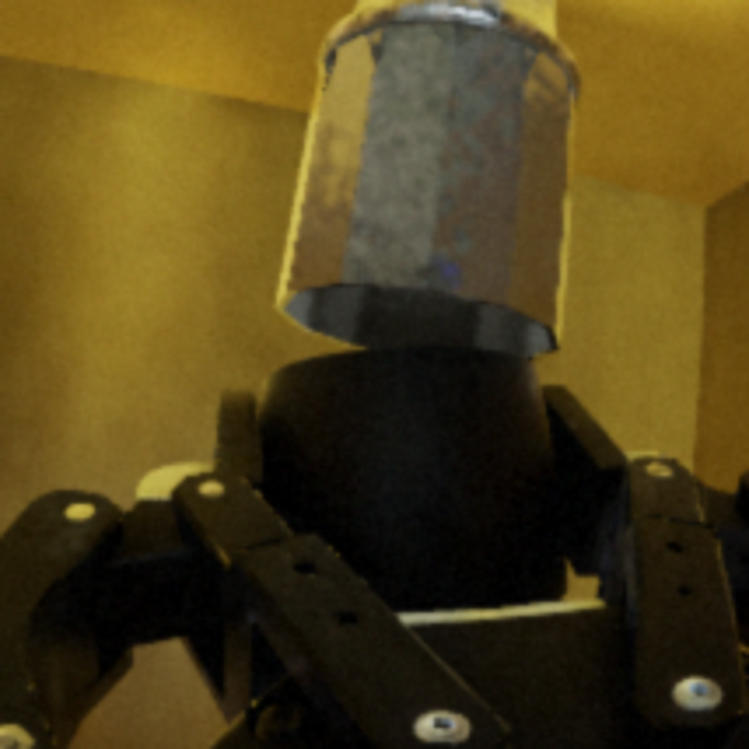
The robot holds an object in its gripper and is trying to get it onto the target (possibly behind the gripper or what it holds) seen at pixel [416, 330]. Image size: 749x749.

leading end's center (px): (400, 375)
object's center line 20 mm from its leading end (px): (404, 482)
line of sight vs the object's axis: 79°
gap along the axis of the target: 5.8 mm
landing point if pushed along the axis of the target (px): (404, 345)
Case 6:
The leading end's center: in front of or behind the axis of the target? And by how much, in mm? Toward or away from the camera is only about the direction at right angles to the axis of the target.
Unclear from this view: somewhere between 8.0 mm behind and 19.0 mm behind. I'd look again from closer, or from another side.
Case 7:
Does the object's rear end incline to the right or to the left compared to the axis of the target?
right
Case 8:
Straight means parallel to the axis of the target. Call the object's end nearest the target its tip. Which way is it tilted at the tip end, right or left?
left
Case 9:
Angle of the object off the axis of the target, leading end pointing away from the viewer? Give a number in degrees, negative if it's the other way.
0
